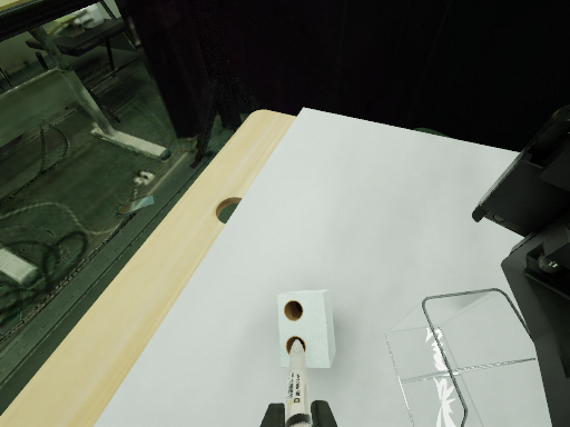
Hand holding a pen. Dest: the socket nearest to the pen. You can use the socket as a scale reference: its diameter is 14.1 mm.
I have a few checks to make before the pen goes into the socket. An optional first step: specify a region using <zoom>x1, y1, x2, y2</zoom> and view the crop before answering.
<zoom>230, 300, 350, 420</zoom>
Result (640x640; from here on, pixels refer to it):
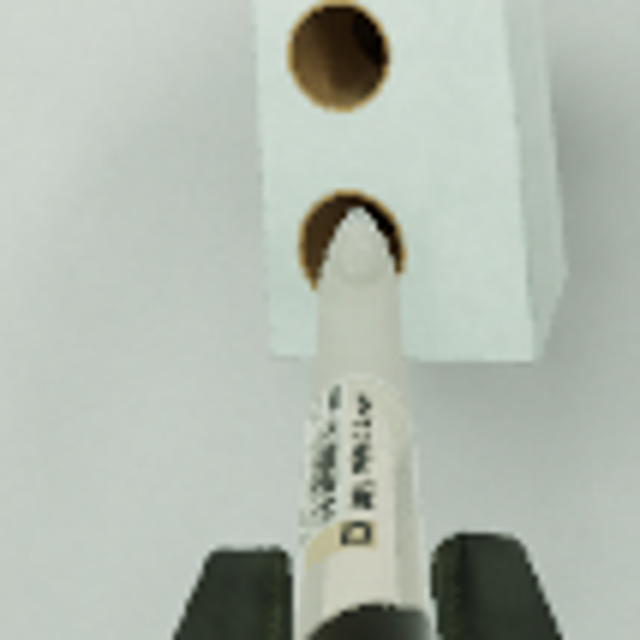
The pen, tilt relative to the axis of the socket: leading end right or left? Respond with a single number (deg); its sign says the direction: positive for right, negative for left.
-13
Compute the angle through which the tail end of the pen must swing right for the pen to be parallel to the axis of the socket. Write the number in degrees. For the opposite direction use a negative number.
-13
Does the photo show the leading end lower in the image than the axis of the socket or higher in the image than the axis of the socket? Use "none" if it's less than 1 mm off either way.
higher
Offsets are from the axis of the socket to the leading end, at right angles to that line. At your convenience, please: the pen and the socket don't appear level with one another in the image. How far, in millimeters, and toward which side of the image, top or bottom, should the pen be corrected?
Toward the bottom, 4 mm
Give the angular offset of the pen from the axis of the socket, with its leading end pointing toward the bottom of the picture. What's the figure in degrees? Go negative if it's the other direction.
-7
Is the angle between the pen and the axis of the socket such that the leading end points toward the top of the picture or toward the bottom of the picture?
up
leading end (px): (358, 221)
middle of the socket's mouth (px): (350, 249)
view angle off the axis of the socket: 19°
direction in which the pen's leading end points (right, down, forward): [0.04, 0.11, 0.99]
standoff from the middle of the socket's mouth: 3 mm
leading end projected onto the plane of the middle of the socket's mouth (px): (363, 217)
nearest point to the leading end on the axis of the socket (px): (346, 254)
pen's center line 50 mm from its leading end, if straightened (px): (252, 334)
